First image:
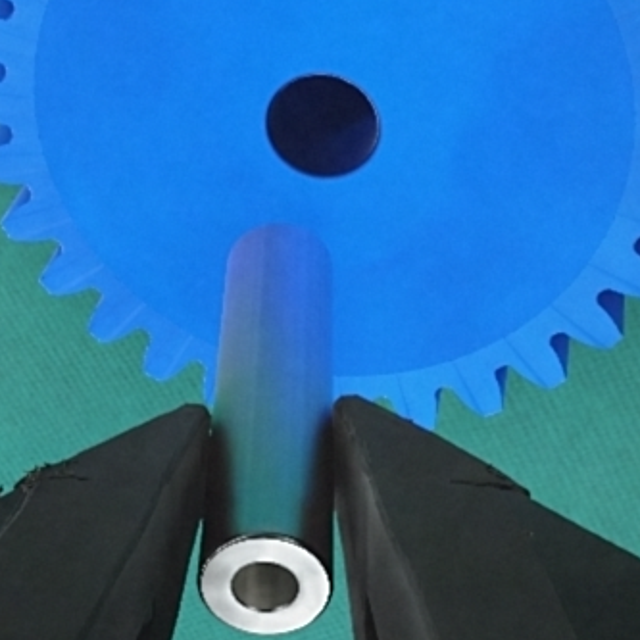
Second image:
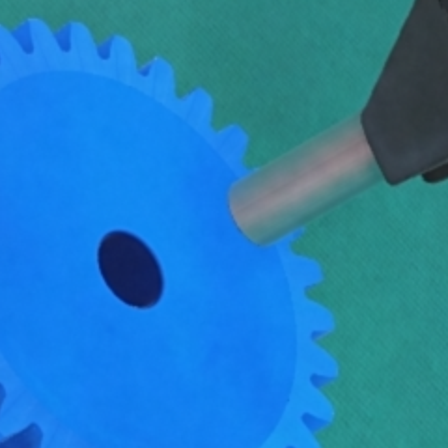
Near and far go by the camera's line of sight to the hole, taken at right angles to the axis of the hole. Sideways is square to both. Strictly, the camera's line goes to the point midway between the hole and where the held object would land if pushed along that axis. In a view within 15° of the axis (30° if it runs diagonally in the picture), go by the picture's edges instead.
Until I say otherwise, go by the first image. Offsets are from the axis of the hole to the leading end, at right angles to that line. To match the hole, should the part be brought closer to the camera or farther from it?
Closer
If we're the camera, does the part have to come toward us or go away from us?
toward us
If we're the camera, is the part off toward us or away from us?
away from us
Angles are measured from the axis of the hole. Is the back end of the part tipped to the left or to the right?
right
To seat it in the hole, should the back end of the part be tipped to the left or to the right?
left
